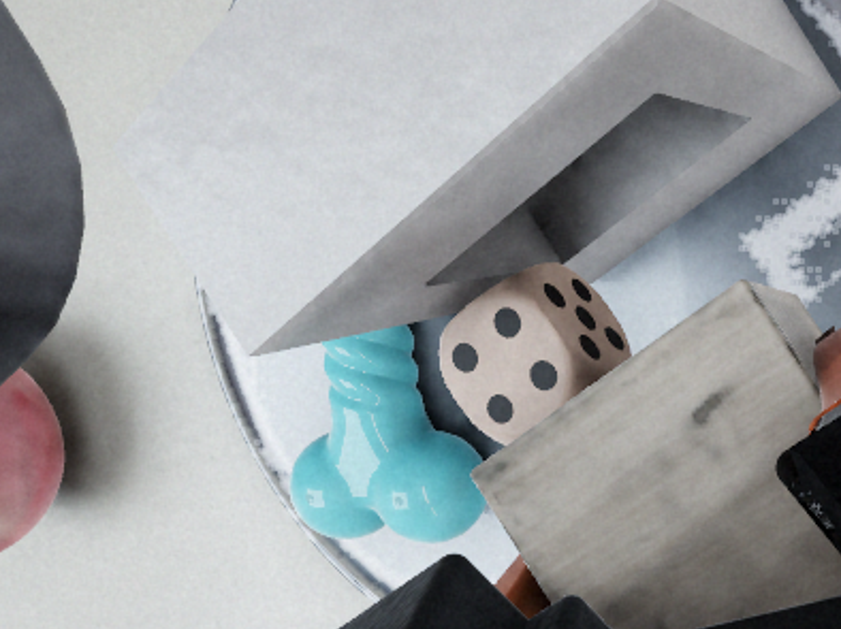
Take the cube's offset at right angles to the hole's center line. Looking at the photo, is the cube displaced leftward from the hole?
Yes
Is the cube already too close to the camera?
Yes
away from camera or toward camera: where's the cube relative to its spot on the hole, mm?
toward camera, 18.5 mm
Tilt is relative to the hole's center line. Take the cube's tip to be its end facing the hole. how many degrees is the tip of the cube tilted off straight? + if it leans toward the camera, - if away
-4.4°
